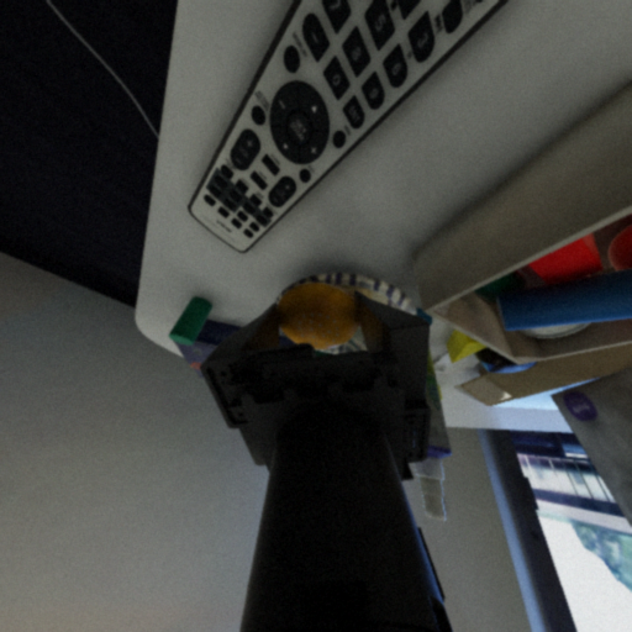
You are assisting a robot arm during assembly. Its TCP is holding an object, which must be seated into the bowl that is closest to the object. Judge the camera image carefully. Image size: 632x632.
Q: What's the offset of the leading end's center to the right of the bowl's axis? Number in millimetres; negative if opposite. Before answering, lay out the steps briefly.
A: Leading end at (317,315), bowl at (340,327)
Gap along the axis ≈ 12.2 mm
Pushed straight in, it lands at (319,304)
Its miss has a component of 23.2 px to the left
Scale that way ≈ 0.98 px/mm
Offset = 23.2 / 0.98 = 23.7 mm
=> -23.7
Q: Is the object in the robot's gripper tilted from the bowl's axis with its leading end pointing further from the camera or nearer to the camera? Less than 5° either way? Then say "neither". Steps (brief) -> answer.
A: If it were straight, the object would be seen about 56° from end-on
It's seen about 40° from end-on
Its back end leans 56 - 40 = 16° nearer to the camera, so its leading end points further from the camera
=> Further
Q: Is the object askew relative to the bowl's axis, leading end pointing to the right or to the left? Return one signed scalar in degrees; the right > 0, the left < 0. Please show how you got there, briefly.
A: Leading end at (317,315)
20 mm back along its center line: (315,330)
If it were straight, that would be at (314,334)
The difference has a component of 0.7 px to the right
At about 1.17 px/mm, that's 0.7 / 1.17 = 0.6 mm
Its back end leans asin(0.6 / 20) = 2° that way, so its leading end points to the left
=> -2
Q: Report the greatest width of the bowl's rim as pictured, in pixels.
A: 126
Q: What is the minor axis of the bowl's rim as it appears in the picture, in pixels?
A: 67
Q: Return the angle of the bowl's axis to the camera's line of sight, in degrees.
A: 58
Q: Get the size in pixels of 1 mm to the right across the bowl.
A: 0.9
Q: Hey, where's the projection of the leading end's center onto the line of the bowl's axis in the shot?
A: (339,336)
